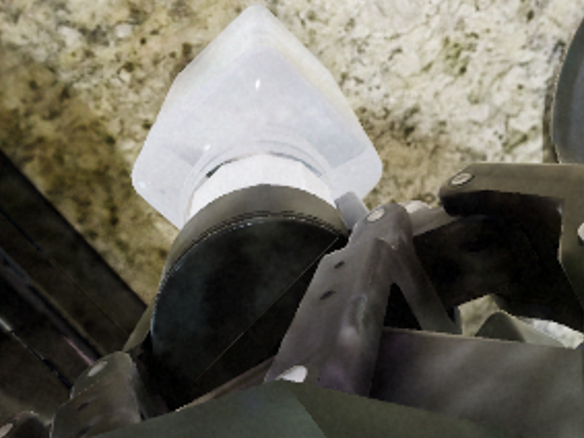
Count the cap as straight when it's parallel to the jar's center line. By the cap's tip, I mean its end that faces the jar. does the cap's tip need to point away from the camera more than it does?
no
